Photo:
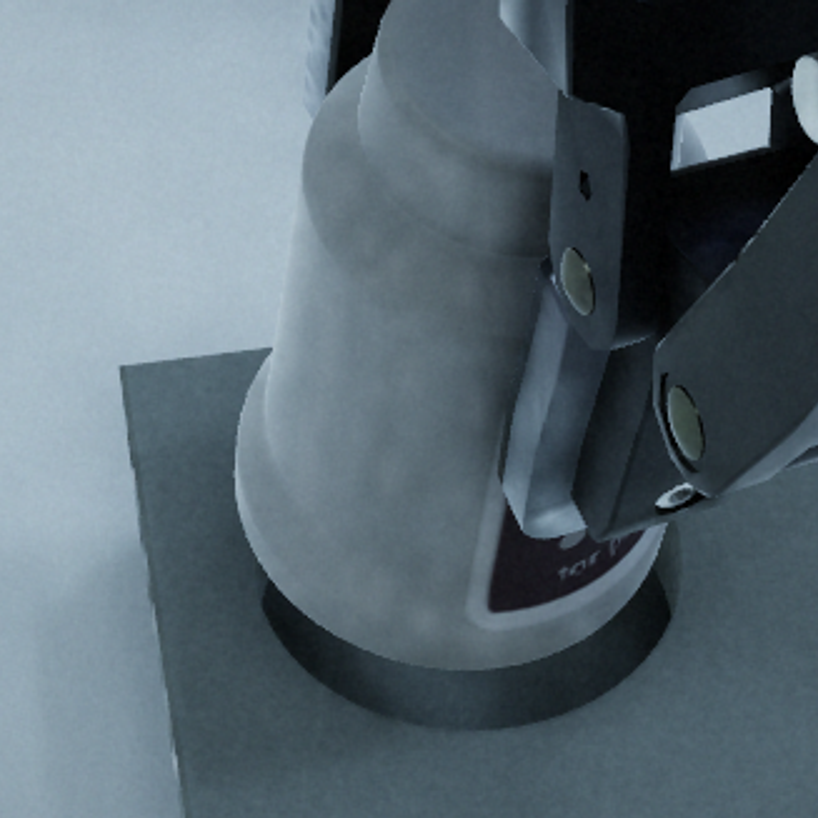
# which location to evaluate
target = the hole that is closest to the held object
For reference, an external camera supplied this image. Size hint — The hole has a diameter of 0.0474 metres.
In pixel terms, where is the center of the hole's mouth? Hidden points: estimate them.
[468, 553]
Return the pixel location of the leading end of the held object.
[450, 489]
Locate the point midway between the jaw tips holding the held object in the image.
[501, 313]
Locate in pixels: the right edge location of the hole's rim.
[682, 559]
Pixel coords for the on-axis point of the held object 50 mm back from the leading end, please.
[506, 190]
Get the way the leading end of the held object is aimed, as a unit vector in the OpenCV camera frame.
[-0.12, 0.51, 0.85]
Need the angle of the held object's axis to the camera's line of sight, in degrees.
34 deg
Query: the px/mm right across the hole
9.1
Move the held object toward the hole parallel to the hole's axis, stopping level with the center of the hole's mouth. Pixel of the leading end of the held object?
[449, 563]
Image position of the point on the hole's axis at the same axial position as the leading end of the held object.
[470, 479]
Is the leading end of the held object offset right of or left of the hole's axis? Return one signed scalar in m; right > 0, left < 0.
-0.002
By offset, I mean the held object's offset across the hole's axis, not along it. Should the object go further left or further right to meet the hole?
right
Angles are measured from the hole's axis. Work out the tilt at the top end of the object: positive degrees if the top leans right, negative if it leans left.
+5°
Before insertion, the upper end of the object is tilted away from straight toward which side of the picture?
Right
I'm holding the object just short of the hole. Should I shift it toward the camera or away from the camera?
I should shift it away from the camera.
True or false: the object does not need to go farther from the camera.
False
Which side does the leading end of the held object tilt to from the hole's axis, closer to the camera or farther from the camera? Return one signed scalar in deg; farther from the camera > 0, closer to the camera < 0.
+5
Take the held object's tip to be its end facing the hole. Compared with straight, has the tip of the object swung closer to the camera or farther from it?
farther
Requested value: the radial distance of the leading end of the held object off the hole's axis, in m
0.002 m
